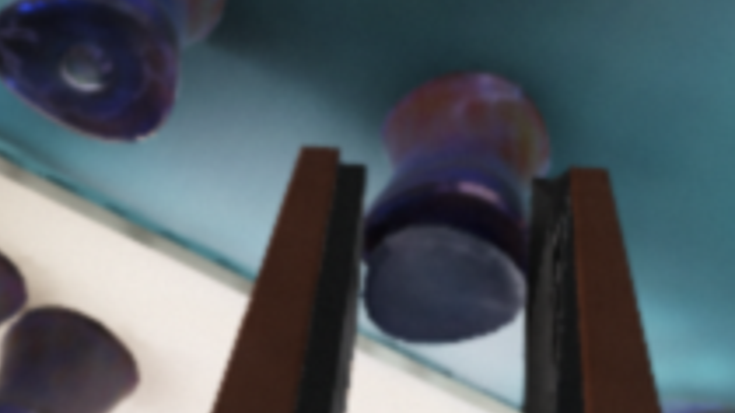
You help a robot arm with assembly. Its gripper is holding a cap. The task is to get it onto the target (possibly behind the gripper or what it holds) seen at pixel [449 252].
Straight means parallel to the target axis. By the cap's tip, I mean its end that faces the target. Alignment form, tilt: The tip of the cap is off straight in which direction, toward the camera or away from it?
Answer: The tip is off straight by 4° away from the camera.
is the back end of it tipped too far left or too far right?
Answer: right
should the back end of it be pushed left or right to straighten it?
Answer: left
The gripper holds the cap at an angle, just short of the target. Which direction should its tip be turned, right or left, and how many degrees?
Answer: Right, 5 degrees
